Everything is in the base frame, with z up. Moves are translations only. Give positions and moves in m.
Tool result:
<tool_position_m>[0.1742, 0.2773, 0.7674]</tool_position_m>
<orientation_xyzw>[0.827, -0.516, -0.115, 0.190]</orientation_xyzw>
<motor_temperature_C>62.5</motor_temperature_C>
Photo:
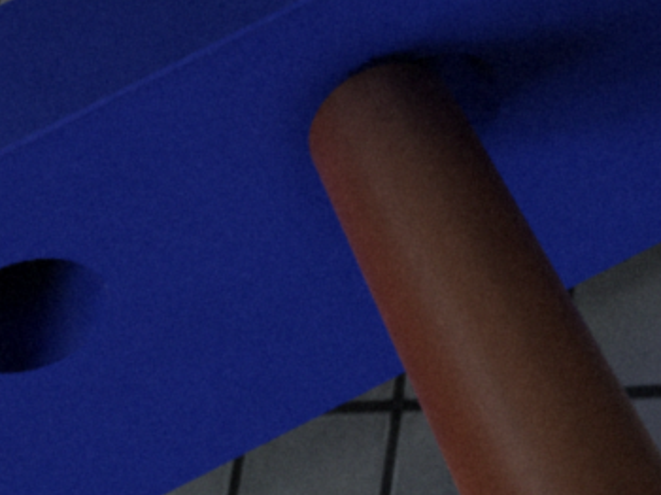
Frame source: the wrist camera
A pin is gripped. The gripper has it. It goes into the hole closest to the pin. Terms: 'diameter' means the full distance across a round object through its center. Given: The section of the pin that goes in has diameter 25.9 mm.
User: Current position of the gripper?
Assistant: [0.1742, 0.2773, 0.7674]

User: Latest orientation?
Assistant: [0.827, -0.516, -0.115, 0.190]

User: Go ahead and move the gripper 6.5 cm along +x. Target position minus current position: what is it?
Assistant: [0.0650, 0.0000, 0.0000]
